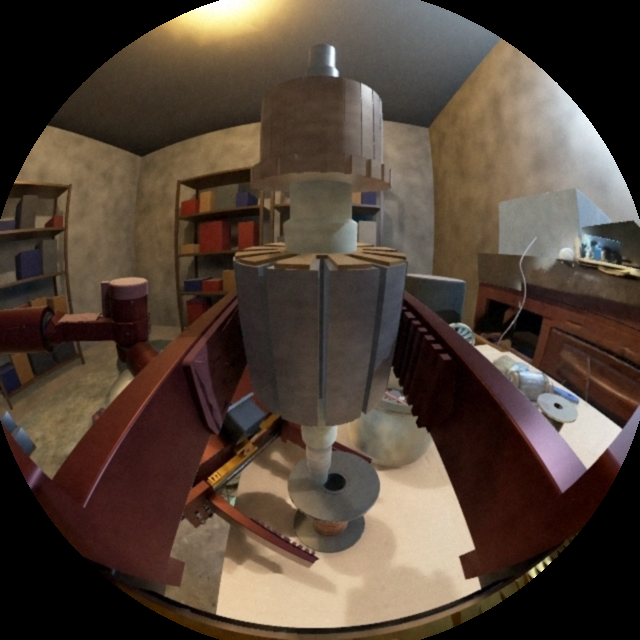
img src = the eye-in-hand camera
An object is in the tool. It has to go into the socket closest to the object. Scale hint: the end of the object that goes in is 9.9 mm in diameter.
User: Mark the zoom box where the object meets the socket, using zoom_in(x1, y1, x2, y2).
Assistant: zoom_in(270, 400, 370, 500)
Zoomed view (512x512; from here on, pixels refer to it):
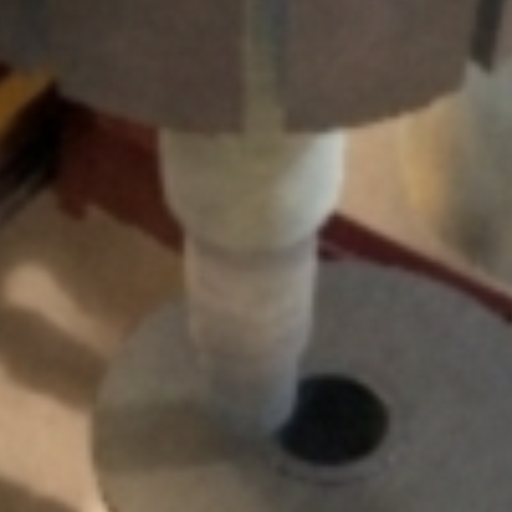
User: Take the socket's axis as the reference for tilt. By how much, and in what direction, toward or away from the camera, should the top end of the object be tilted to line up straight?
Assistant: 10° away from the camera
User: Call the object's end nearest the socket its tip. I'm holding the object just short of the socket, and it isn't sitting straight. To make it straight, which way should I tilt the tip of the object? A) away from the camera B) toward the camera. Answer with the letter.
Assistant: B
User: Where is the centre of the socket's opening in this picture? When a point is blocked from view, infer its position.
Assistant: (329, 418)
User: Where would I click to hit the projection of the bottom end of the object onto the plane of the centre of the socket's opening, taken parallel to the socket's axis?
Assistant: (248, 428)
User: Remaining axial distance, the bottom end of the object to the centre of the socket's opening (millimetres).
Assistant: 6 mm
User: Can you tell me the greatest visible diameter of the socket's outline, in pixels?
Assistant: 118 px
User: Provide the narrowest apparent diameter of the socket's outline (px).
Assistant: 89 px
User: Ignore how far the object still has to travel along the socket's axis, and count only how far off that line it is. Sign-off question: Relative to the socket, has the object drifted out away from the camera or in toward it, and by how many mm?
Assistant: In toward the camera, 2 mm
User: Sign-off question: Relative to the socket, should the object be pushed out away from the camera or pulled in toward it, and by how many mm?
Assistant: Out away from the camera, 2 mm
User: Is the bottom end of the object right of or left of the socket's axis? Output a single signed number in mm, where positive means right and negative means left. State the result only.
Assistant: -9
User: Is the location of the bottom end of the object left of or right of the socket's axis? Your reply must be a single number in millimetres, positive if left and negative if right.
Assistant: 9
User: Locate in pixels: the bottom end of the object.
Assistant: (249, 402)
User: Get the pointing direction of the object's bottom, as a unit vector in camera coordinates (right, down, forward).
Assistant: [-0.01, 0.91, 0.42]
